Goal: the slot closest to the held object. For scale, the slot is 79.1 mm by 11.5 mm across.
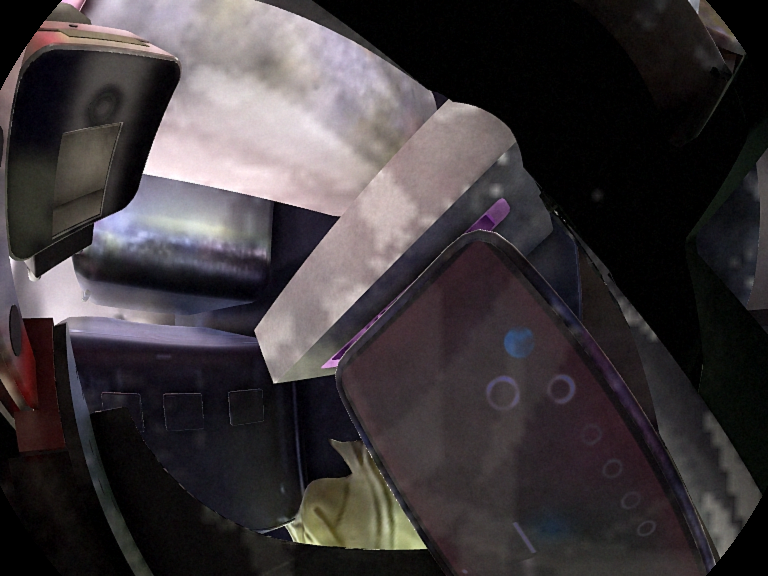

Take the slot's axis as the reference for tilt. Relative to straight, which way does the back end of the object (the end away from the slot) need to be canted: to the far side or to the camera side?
Far side

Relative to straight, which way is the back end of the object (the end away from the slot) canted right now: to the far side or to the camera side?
Camera side

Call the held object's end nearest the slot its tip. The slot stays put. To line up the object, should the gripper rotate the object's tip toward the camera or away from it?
Rotate the tip 4° toward the camera.

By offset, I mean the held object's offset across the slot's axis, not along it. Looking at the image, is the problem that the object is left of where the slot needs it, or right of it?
It's left of it.

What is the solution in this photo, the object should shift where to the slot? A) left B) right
B

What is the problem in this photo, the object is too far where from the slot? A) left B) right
A

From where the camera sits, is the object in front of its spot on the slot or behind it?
in front

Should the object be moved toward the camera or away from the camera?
away from the camera

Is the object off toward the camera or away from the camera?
toward the camera
